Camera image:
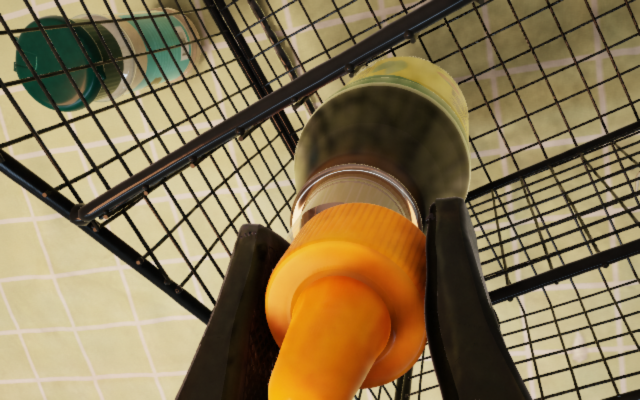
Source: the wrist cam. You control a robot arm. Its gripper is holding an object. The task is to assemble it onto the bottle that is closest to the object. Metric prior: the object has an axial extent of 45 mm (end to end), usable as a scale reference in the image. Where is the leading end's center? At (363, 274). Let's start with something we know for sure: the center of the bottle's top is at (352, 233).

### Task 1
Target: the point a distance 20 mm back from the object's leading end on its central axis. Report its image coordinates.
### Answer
(340, 324)
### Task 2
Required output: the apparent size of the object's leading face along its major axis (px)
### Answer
156
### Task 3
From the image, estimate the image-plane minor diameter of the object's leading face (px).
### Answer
137
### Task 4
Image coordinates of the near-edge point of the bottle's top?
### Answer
(371, 184)
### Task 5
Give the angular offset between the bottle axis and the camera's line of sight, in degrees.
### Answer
24
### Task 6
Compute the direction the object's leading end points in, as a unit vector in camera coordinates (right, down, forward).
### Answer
[0.27, -0.31, 0.91]
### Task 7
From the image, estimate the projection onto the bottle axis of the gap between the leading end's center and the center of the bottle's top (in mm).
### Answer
19.9
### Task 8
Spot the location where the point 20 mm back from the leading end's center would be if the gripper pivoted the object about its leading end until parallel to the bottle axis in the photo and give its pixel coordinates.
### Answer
(346, 325)
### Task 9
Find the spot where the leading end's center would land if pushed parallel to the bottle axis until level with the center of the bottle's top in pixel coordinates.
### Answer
(376, 237)
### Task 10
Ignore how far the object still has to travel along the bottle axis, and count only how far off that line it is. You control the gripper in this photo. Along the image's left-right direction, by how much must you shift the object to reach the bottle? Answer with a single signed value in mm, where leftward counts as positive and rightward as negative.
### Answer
+5.5 mm
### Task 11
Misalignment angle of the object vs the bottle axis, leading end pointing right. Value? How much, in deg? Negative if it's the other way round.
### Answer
3
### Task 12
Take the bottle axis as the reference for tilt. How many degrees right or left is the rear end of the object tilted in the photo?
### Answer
3° left.
